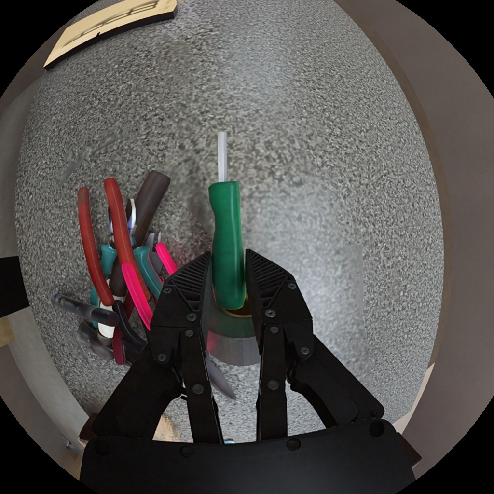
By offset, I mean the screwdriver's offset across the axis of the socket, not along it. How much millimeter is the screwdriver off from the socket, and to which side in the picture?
7 mm to the left

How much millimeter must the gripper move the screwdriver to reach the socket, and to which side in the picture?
7 mm to the right

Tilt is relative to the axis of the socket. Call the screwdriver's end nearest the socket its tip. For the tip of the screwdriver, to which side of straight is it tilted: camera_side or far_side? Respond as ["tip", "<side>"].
["tip", "camera_side"]

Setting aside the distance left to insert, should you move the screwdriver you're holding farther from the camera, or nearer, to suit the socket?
Farther

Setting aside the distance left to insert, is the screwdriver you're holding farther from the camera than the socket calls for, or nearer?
Nearer
